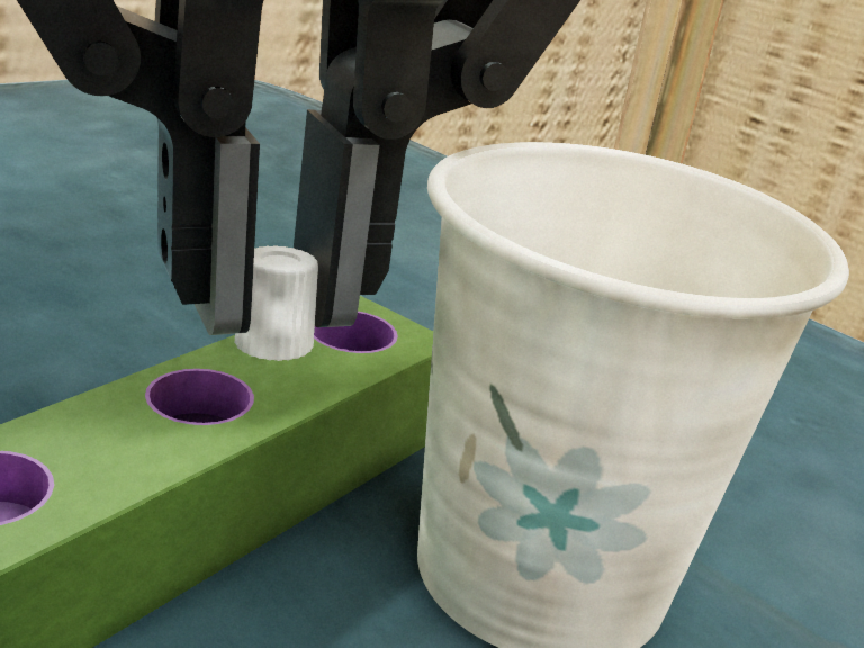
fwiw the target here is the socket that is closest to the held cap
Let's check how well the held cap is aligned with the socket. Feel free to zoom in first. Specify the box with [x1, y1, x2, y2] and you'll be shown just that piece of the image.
[140, 250, 500, 610]
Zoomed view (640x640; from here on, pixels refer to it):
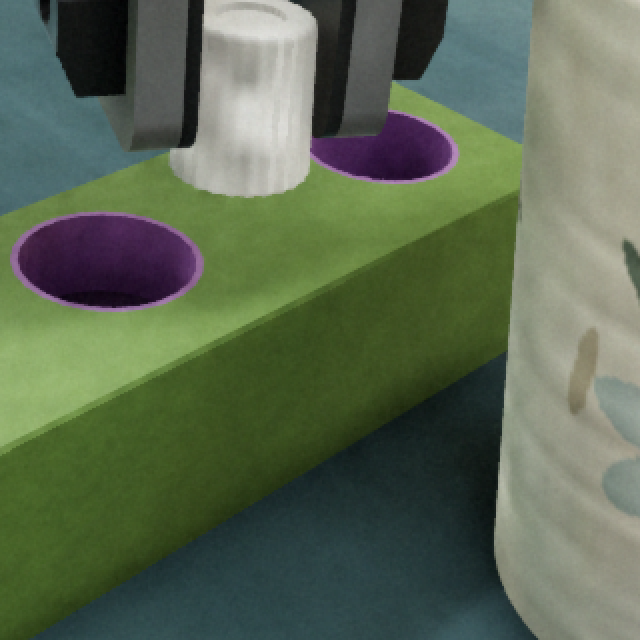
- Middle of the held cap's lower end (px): (238, 168)
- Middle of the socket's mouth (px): (108, 259)
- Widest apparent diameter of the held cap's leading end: 140 px
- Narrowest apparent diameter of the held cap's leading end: 58 px
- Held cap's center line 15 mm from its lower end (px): (248, 40)
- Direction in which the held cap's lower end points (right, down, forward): [-0.13, 0.91, 0.39]
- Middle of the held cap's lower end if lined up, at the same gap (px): (117, 125)
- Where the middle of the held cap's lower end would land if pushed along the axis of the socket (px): (225, 303)
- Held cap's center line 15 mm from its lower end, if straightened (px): (251, 44)

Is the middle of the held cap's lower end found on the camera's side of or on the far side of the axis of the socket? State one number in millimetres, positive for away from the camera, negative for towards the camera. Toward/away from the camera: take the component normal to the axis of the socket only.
-8

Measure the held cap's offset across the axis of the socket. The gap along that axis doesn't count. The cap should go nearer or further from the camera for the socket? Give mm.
Further, 8 mm.

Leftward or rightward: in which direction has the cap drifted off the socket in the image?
Rightward

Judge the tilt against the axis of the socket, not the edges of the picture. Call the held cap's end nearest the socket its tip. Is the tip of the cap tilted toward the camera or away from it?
toward
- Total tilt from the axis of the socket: 4 deg
